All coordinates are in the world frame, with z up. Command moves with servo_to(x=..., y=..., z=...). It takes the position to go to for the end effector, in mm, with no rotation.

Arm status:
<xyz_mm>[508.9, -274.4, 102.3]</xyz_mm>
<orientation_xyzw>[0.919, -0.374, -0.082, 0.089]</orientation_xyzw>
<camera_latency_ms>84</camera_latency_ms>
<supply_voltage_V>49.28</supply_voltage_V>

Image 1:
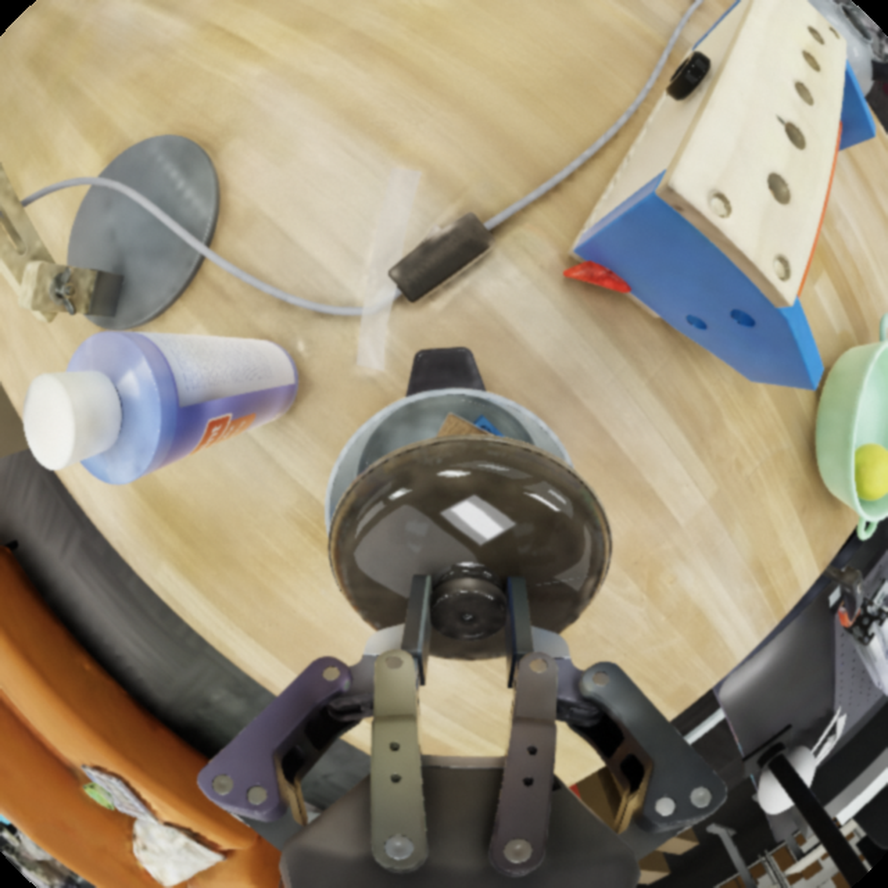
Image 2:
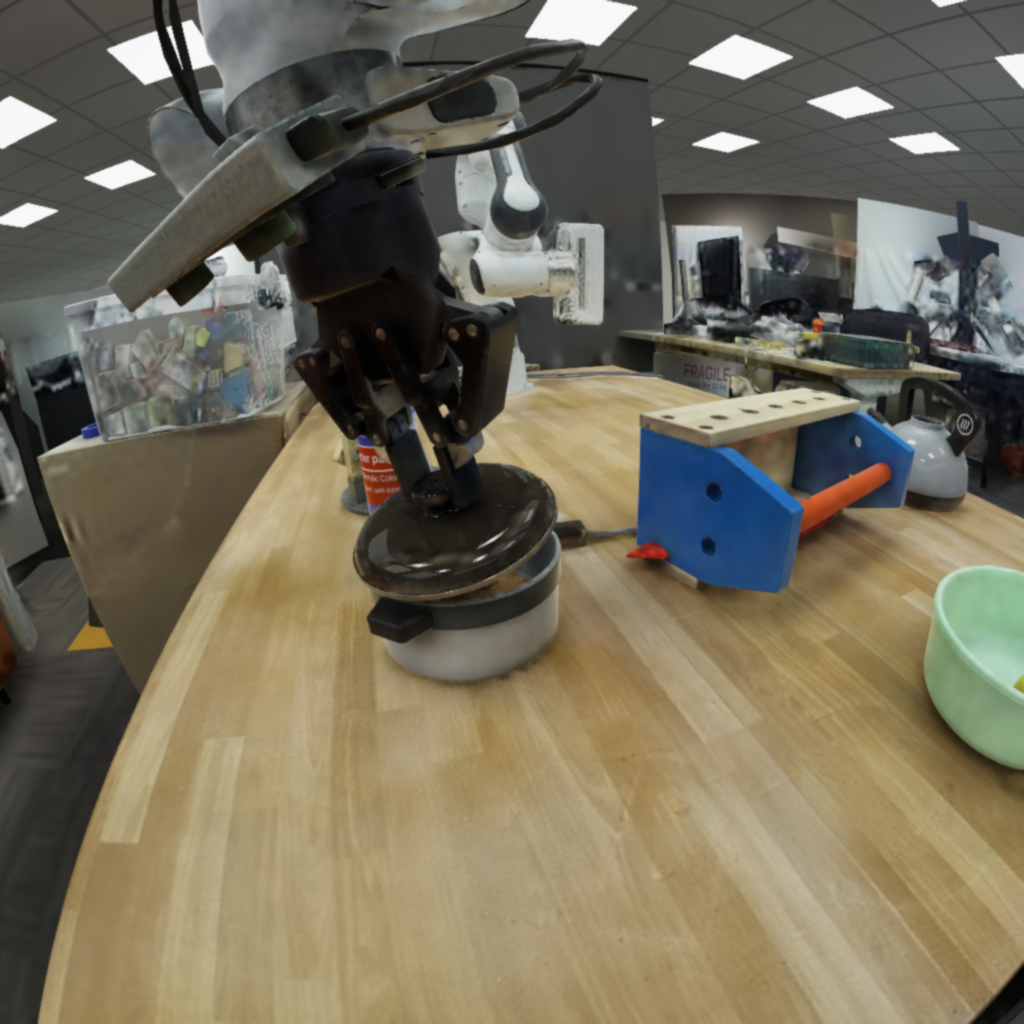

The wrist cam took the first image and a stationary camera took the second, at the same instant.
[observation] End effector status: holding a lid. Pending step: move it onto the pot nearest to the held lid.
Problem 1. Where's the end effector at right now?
[508.9, -274.4, 102.3]
